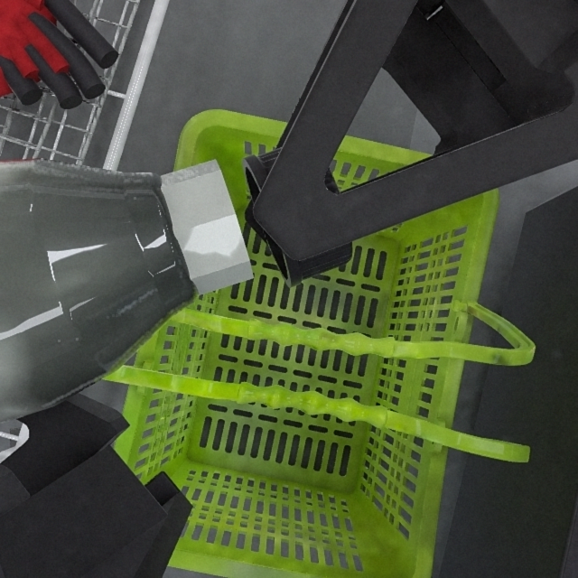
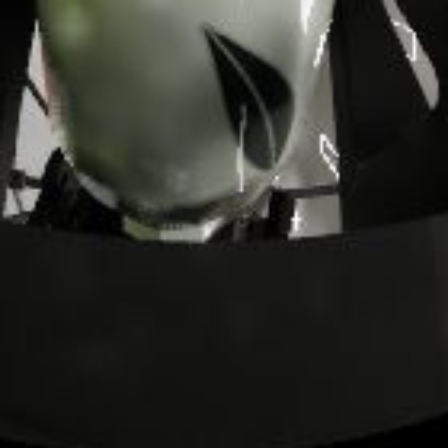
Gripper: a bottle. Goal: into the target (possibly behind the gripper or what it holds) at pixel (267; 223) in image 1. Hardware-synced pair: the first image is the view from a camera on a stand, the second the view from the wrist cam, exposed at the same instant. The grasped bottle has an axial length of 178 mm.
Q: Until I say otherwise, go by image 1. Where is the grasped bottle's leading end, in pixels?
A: (235, 218)
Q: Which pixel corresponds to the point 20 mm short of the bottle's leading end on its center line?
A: (146, 246)
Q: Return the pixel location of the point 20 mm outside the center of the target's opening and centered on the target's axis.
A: (186, 253)
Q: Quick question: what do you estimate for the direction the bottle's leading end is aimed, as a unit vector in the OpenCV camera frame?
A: [0.95, -0.30, 0.08]
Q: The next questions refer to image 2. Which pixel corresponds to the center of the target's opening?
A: (129, 222)
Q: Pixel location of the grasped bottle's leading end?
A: (169, 210)
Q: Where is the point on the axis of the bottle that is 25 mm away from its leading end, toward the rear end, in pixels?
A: (173, 162)
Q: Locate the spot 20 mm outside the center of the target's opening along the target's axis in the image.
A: (127, 191)
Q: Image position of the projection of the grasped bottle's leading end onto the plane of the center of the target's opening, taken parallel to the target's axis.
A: (169, 220)
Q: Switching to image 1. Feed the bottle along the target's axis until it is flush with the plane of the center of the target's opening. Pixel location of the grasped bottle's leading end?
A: (265, 207)
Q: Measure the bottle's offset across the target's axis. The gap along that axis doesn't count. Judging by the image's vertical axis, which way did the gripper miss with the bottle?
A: Up
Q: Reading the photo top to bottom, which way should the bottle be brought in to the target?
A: Toward the bottom
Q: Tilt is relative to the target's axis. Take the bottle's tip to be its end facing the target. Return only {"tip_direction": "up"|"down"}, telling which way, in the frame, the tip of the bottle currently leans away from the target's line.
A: {"tip_direction": "down"}
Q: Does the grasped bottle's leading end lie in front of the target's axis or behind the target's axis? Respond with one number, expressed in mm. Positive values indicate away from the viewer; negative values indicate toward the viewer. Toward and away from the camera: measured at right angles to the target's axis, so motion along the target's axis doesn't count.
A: -9.9
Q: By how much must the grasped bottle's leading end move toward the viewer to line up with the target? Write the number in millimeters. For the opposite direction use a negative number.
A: -9.9
